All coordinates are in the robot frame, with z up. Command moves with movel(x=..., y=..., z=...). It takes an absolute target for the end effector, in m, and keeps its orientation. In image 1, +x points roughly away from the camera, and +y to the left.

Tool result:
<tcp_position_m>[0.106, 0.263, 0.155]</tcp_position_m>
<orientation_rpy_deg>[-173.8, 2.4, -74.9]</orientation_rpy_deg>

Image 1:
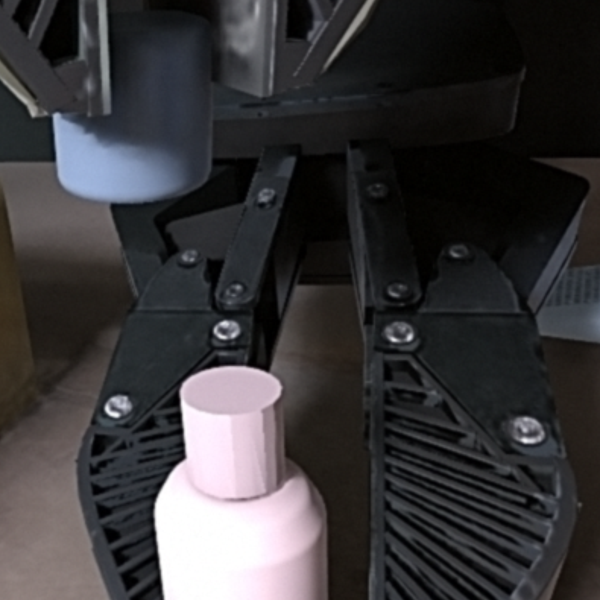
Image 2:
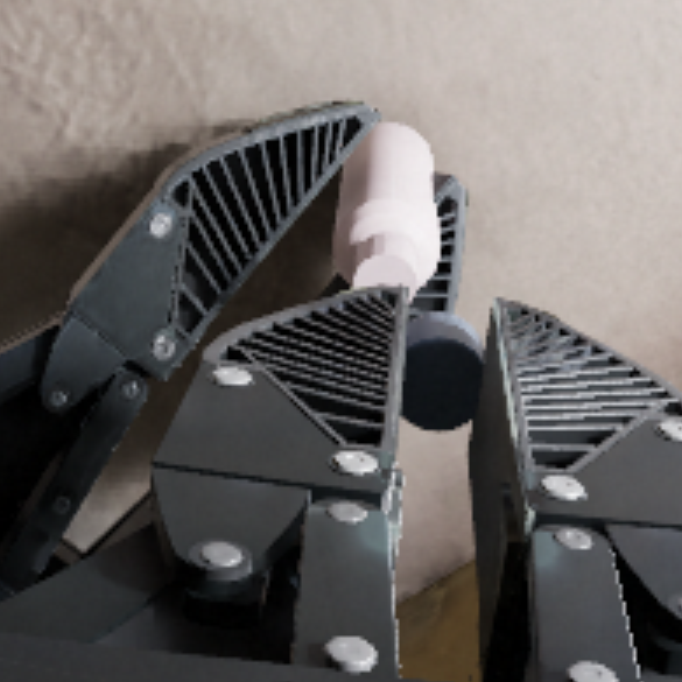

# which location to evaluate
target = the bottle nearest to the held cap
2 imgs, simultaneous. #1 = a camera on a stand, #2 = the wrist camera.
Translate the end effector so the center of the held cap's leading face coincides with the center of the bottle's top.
movel(x=0.108, y=0.254, z=0.129)
